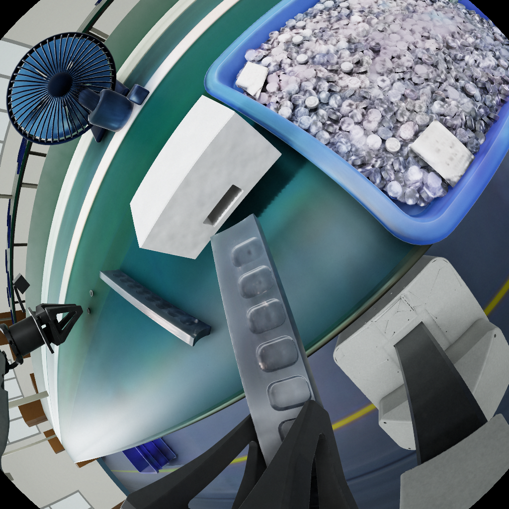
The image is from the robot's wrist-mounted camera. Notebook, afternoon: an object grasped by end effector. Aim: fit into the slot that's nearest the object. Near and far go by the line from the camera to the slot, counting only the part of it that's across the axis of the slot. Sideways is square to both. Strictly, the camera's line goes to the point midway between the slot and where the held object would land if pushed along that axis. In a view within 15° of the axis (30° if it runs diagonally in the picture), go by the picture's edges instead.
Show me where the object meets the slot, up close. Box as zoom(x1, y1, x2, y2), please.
zoom(120, 120, 390, 390)
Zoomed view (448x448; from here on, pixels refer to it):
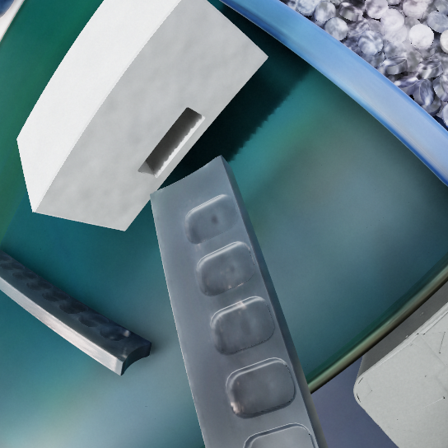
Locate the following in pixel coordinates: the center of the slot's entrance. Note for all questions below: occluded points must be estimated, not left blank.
(171, 144)
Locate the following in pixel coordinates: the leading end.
(189, 180)
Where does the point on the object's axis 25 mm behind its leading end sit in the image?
(204, 232)
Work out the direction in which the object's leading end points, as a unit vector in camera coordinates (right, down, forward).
[-0.25, -0.81, 0.53]
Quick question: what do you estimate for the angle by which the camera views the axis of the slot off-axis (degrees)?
44.5
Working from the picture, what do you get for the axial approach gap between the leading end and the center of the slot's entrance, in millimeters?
21.1
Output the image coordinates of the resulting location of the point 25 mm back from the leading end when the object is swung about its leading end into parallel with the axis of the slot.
(220, 224)
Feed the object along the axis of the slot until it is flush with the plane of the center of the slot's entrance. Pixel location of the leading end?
(168, 149)
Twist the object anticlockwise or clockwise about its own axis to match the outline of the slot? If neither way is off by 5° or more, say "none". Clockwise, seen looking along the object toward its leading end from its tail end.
Anticlockwise
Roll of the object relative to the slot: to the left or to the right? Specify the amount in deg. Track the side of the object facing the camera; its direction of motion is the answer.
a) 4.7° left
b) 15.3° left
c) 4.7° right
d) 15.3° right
d
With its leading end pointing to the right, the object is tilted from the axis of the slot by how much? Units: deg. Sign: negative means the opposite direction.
15.1
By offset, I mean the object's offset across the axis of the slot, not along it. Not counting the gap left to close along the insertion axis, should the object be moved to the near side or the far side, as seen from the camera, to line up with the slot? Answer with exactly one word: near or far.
near
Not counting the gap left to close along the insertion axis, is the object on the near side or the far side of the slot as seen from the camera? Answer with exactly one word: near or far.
far
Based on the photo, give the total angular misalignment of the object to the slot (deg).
15.2
